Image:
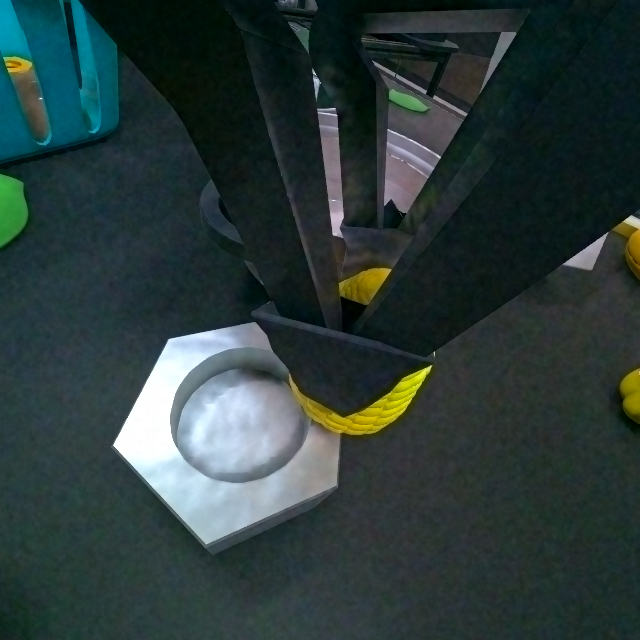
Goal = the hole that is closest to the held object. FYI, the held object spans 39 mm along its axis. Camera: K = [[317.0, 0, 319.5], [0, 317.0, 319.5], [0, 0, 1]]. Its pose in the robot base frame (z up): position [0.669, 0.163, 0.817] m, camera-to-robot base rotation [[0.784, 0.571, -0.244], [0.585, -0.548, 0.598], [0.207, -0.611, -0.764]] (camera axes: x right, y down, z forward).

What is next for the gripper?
Shift the held object 25.1 mm to the left and 18.1 mm toward the viewer. Then slide it straight in.

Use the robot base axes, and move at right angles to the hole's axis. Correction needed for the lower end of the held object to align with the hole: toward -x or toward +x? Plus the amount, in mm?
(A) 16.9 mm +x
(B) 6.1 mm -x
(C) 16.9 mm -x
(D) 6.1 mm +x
C

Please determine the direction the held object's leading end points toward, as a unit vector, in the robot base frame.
[-0.01, -0.01, -1.00]

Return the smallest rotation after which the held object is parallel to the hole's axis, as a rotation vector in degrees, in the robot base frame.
[0, 0, 0]
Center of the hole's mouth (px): (245, 405)
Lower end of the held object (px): (347, 375)
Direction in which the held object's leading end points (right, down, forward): [-0.22, 0.61, 0.76]
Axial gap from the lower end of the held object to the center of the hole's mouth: 3.9 mm
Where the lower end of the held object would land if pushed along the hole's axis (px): (344, 381)
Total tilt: 1°
